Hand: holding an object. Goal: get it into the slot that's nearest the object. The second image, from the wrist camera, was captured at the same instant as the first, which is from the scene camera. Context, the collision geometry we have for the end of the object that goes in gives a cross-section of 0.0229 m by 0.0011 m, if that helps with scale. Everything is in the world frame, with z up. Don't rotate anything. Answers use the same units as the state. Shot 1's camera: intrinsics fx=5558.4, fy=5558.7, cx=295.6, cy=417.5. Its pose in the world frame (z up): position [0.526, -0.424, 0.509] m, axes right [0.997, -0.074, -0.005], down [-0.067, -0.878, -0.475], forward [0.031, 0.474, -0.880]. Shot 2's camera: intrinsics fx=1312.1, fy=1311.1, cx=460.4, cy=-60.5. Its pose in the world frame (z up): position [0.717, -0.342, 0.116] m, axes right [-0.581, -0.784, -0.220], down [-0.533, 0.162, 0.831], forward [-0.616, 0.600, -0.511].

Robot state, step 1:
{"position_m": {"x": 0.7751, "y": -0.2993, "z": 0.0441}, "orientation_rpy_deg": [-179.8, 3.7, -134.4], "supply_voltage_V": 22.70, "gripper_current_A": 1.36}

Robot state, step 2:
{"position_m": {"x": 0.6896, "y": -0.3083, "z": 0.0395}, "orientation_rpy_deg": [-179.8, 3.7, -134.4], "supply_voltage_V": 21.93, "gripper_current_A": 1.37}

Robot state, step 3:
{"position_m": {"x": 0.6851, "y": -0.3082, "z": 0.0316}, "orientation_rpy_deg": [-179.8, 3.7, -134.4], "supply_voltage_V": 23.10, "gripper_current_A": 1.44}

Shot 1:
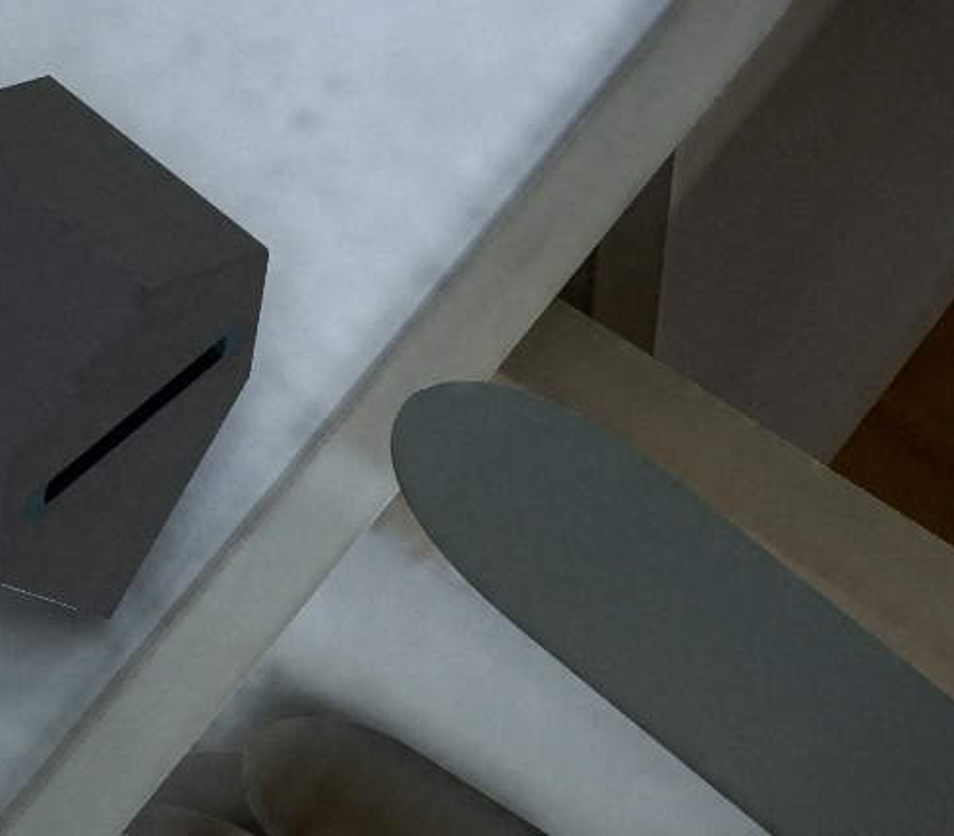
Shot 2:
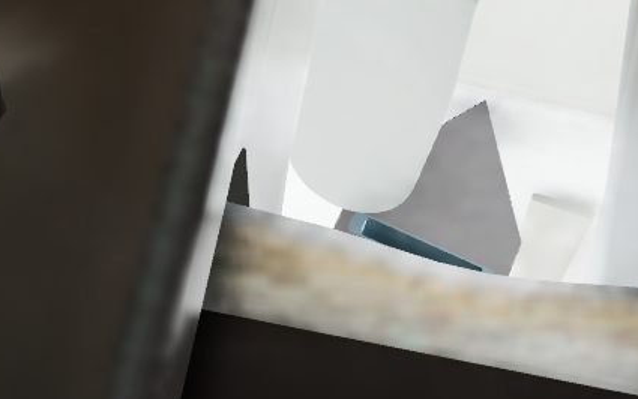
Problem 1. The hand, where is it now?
{"x": 0.6851, "y": -0.3082, "z": 0.0316}
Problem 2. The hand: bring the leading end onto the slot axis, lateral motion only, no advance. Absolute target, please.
{"x": 0.6714, "y": -0.3211, "z": 0.0301}
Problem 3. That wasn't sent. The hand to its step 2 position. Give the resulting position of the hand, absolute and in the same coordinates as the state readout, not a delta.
{"x": 0.6896, "y": -0.3083, "z": 0.0395}
